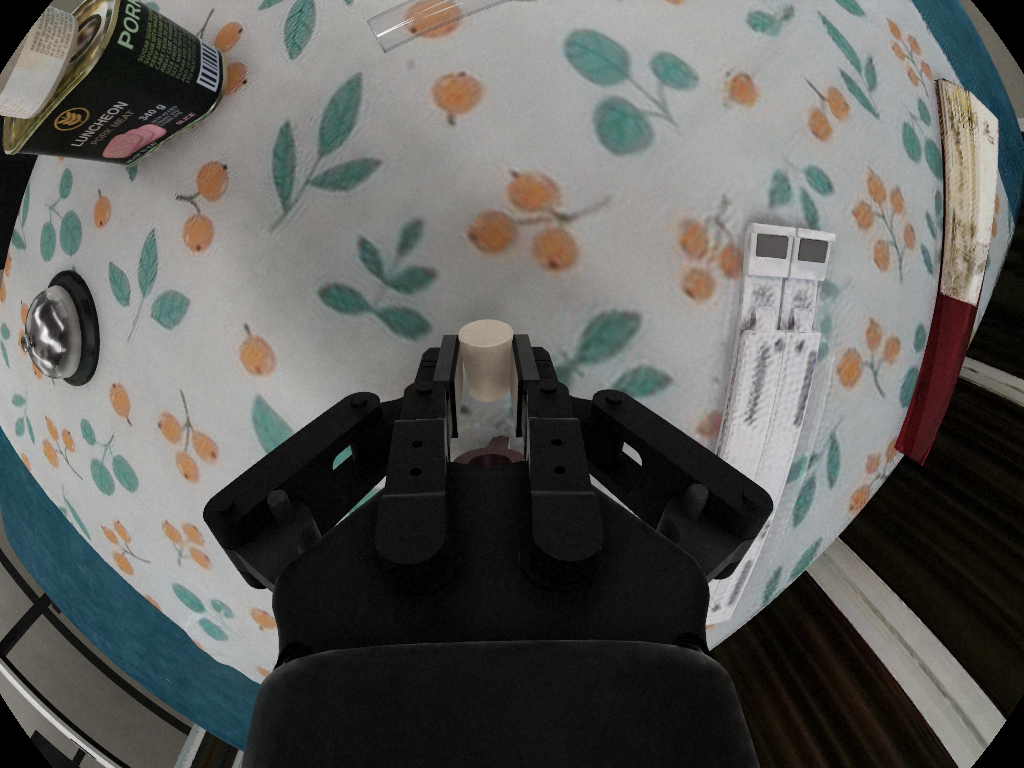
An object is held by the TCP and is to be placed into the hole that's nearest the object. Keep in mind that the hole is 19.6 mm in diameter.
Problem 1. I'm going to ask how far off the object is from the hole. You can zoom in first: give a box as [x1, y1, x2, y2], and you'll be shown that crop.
[360, 240, 630, 510]
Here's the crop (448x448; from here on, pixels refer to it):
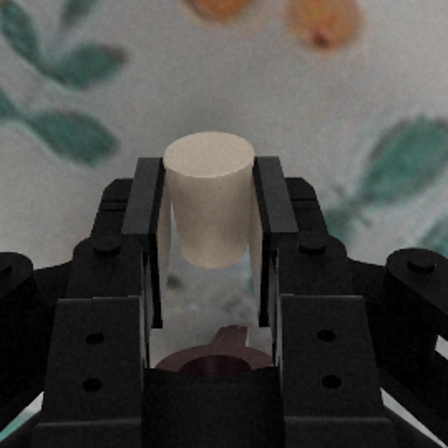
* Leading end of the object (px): (214, 248)
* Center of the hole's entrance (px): (214, 371)
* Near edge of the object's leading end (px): (215, 269)
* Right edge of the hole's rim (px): (251, 369)
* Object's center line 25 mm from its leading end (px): (208, 159)
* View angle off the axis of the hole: 61.8°
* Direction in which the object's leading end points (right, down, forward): [0.02, 0.79, 0.61]
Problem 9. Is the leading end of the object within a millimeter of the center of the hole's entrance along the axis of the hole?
No
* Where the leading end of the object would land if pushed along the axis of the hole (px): (222, 379)
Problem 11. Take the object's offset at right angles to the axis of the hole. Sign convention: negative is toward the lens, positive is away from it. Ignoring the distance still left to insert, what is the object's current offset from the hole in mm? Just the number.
-5
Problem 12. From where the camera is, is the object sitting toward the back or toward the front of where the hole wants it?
front
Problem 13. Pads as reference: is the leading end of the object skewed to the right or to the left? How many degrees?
Right, 2.7°
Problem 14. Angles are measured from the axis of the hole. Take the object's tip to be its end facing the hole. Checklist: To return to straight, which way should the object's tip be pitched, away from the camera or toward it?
The tip should be pitched 20.1° toward the camera.
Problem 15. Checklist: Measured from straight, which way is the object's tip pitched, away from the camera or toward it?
The tip is pitched 20.1° away from the camera.
